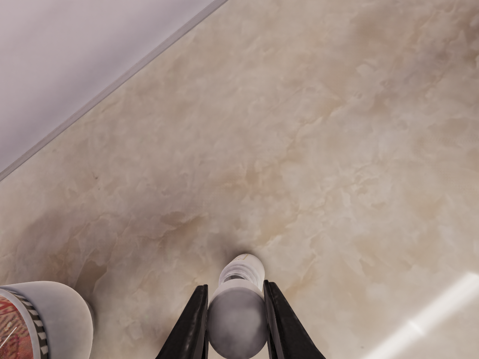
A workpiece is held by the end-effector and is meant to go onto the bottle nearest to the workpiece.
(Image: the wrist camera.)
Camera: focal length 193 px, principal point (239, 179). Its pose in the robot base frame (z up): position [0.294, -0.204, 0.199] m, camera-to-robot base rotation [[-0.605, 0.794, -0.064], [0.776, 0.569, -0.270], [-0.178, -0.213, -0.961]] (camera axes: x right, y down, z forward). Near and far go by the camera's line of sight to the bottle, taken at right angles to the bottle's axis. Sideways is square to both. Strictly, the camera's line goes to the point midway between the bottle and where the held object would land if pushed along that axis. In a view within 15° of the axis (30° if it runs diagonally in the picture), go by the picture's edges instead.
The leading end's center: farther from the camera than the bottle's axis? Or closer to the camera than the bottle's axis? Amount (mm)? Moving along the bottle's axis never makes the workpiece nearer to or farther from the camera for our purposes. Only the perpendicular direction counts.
8.1 mm closer
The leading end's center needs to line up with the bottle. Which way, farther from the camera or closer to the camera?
farther
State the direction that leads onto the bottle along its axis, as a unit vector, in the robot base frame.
[0.00, 0.00, -1.00]
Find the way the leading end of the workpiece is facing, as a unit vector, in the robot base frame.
[0.11, -0.16, -0.98]
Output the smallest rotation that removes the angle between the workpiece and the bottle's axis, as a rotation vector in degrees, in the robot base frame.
[9, 7, 0]
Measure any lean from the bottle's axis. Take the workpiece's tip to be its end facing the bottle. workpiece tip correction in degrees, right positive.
9.9
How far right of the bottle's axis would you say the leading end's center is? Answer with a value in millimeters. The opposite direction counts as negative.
5.5
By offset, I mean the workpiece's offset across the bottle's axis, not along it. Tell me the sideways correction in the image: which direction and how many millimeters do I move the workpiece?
Left, 5.5 mm
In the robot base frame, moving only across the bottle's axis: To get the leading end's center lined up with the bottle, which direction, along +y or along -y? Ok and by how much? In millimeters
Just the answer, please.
4.2 mm -y
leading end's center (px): (237, 309)
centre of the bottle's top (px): (235, 292)
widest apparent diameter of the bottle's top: 40 px
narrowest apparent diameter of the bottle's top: 35 px
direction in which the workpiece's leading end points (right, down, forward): [-0.01, 0.21, 0.98]
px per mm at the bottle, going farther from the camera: 1.5
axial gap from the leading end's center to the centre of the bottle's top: 36.9 mm
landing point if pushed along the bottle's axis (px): (248, 286)
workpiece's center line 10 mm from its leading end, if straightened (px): (233, 319)
